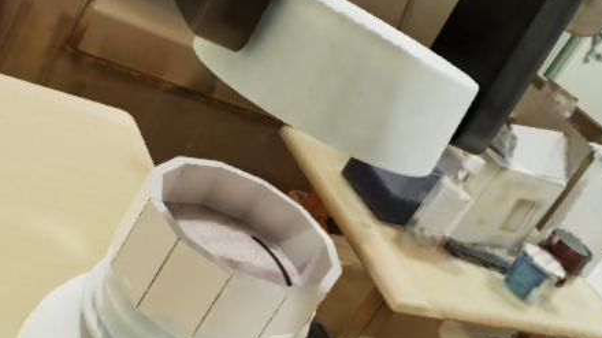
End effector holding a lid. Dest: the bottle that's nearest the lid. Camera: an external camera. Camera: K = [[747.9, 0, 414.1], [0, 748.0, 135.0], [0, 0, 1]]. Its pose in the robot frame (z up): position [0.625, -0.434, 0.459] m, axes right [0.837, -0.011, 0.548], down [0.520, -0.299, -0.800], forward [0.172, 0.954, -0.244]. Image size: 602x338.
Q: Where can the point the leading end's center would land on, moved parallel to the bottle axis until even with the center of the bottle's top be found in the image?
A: (241,223)

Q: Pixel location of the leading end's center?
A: (316,106)

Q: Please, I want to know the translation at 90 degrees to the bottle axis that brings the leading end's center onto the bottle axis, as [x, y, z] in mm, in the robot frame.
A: [1.2, 2.2, 0.0]

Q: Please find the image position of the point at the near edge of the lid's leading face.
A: (298,131)

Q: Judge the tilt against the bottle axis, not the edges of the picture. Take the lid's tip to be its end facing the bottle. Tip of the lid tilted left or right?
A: Right

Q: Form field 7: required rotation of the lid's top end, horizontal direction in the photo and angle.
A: Right, 3°

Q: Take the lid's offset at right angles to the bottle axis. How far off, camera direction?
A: 2 mm too close to the camera.

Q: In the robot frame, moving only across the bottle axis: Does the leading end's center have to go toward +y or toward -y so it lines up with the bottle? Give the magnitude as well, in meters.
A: +y, 0.002 m

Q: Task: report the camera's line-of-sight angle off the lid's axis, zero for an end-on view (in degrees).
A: 79°

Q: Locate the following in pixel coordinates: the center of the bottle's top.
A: (250,221)

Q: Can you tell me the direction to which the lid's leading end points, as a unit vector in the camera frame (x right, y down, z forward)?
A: [-0.50, 0.85, 0.16]

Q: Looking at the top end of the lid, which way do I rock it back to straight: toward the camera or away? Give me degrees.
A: Toward the camera, 6°
